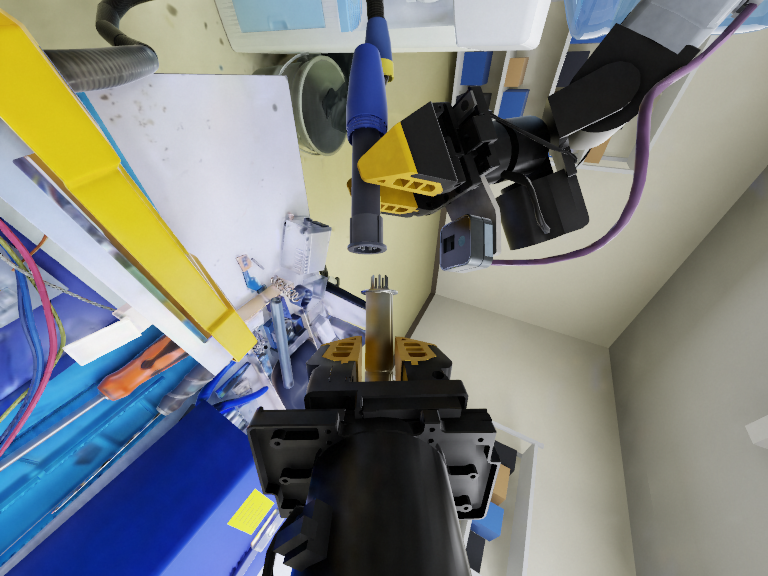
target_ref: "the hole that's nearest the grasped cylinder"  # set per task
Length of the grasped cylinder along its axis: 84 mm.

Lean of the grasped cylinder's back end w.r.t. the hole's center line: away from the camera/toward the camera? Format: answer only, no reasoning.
Toward
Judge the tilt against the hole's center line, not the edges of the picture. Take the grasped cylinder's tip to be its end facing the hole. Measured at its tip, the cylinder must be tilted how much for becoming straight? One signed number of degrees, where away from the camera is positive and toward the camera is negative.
-4.3°
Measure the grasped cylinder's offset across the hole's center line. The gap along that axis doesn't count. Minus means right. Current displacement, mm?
-9 mm
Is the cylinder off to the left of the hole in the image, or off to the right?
It's off to the right.
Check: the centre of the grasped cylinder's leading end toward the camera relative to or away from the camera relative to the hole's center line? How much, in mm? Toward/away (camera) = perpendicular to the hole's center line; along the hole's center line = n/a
Can't tell exactly from this view: probably between 3 mm away and 16 mm away. I'd look again from closer, or from another side.
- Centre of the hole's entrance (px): [367, 250]
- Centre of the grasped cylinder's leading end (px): [379, 276]
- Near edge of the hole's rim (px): [366, 246]
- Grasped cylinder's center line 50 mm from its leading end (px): [379, 340]
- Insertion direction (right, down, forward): [0.00, -0.99, 0.10]
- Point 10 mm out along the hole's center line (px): [367, 263]
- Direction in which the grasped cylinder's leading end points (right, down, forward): [0.00, -0.98, 0.18]
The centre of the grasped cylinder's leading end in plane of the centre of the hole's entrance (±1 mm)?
No
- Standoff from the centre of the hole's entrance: 18 mm
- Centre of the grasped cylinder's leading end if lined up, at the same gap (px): [367, 274]
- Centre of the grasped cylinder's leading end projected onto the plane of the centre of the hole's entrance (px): [379, 253]
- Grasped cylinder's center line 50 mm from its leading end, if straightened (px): [379, 340]
